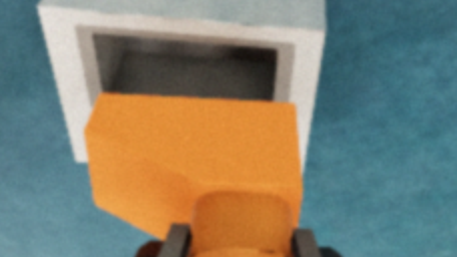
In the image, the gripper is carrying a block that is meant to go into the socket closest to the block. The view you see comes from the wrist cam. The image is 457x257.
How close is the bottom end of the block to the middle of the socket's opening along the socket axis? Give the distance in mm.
27.9 mm
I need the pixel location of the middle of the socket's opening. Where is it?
(186, 78)
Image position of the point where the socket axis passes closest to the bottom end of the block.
(172, 132)
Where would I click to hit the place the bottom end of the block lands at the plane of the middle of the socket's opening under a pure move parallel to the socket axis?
(209, 81)
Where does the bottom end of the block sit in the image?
(197, 135)
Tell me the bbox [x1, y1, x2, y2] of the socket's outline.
[91, 32, 278, 119]
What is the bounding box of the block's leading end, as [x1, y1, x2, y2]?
[98, 92, 296, 175]
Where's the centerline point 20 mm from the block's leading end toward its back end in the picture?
(191, 178)
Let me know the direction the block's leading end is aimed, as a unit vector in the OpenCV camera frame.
[0.01, -0.56, 0.83]
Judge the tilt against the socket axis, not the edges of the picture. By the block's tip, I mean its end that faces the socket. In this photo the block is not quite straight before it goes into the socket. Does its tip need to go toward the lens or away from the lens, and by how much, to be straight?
Toward the lens, 8°
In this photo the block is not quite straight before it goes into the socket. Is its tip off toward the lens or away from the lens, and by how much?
Away from the lens, 8°
